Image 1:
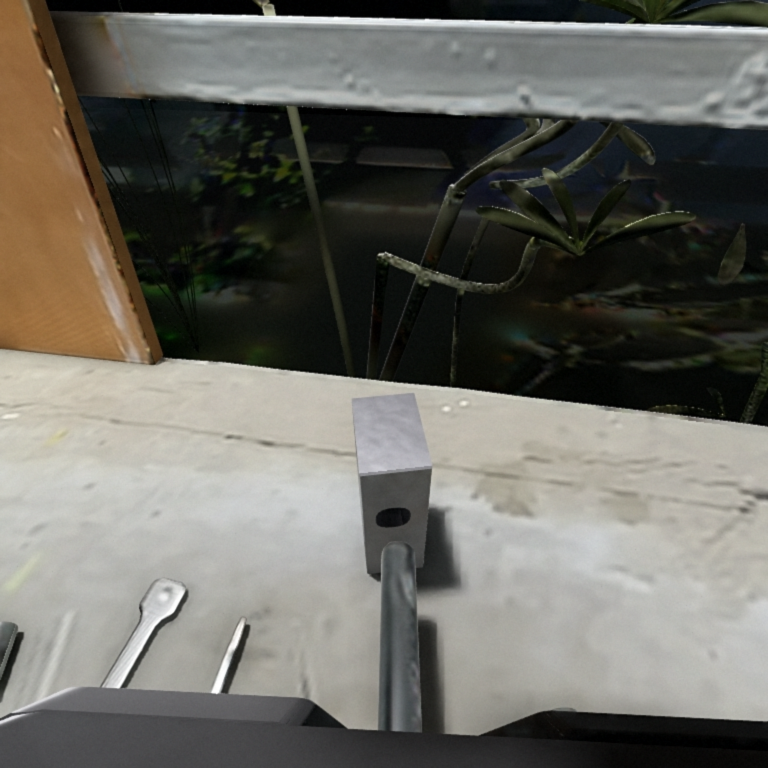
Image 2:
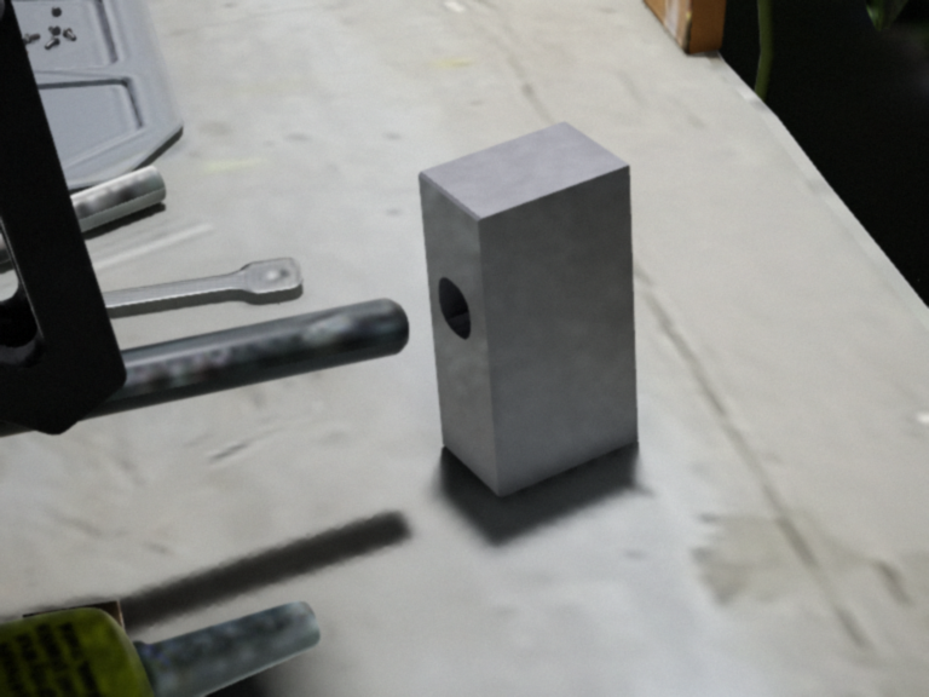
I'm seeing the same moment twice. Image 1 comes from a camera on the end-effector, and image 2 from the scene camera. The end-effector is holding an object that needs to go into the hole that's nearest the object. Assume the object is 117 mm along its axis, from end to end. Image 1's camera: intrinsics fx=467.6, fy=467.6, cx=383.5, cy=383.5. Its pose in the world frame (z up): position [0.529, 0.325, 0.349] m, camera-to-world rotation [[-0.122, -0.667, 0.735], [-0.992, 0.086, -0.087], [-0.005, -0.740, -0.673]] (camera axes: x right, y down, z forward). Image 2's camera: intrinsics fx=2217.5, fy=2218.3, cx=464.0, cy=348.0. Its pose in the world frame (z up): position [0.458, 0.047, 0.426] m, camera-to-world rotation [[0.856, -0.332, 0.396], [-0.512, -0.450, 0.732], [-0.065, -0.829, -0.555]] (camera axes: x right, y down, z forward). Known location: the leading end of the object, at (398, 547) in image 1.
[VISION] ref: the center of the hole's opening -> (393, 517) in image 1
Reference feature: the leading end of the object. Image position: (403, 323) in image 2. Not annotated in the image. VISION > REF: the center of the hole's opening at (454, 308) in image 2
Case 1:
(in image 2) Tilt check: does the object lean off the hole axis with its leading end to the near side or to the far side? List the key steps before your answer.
If it were straight, the object would be seen about 68° from end-on
It's seen about 72° from end-on
Its rear end leans 72 - 68 = 4° to the far side, so its leading end points to the near side
Answer: near side
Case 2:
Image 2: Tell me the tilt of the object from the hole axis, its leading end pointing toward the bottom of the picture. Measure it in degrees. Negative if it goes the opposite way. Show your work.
Leading end at (403, 323)
30 mm back along its center line: (224, 360)
If it were straight, that would be at (235, 386)
The difference has a component of 29.1 px toward the top of the picture
At about 6.44 px/mm, that's 29.1 / 6.44 = 4.5 mm
Its rear end leans asin(4.5 / 30) = 9° that way, so its leading end points toward the bottom of the picture
Answer: 9
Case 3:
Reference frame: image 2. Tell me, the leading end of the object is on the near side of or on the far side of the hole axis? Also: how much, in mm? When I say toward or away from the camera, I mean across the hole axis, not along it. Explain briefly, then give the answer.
Image 2: leading end at (403, 323), hole at (454, 308)
Image 1: leading end at (398, 547), hole at (393, 517)
Let g be the gap along the axis, d the offset away from image 2's camera, and s the offset downward in image 2
s ≈ -0.6 mm
In image 2 it looks 8.5 mm out along the axis: 0.92 g + 0.4 d = 8.5
In image 1 it looks 0.1 mm across the axis (right is positive): -0.86 d + 0.51 s = 0.1
Solving: g = 9.4 mm, d = -0.5 mm
Answer: 0.5 mm to the near side
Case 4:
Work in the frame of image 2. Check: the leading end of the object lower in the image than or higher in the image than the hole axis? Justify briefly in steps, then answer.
Leading end at (403, 323), hole at (454, 308)
Gap along the axis ≈ 9.5 mm
Pushed straight in, it lands at (454, 304)
Its miss has a component of 3.9 px toward the top of the picture
Scale that way ≈ 6.17 px/mm
Offset = 3.9 / 6.17 = 0.6 mm
Answer: higher
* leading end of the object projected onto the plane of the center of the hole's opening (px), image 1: (393, 516)
